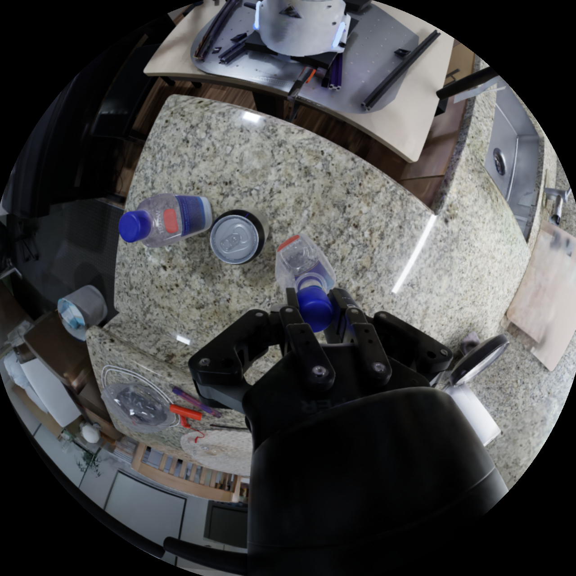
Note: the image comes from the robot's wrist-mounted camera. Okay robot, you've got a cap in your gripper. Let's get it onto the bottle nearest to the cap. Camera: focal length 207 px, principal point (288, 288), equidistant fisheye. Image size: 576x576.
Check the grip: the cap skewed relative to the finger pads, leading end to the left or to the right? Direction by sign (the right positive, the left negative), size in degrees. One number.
-1
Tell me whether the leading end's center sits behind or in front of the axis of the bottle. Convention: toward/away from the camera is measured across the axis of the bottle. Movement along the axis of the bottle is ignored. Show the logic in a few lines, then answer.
Leading end at (310, 303), bottle at (313, 296)
Gap along the axis ≈ 13.3 mm
Pushed straight on, it lands at (308, 296)
Its miss has a component of 1.8 px toward the viewer
Scale that way ≈ 1.01 px/mm
Offset = 1.8 / 1.01 = 1.8 mm
=> in front
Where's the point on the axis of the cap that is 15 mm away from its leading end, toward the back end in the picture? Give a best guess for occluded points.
(313, 312)
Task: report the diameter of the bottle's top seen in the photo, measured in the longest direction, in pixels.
28
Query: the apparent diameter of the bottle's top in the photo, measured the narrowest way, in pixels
25
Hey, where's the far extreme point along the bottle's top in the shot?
(317, 308)
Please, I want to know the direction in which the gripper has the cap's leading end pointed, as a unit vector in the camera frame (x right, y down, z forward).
[-0.06, -0.41, 0.91]
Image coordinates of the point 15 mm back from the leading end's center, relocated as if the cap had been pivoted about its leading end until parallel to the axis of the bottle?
(312, 311)
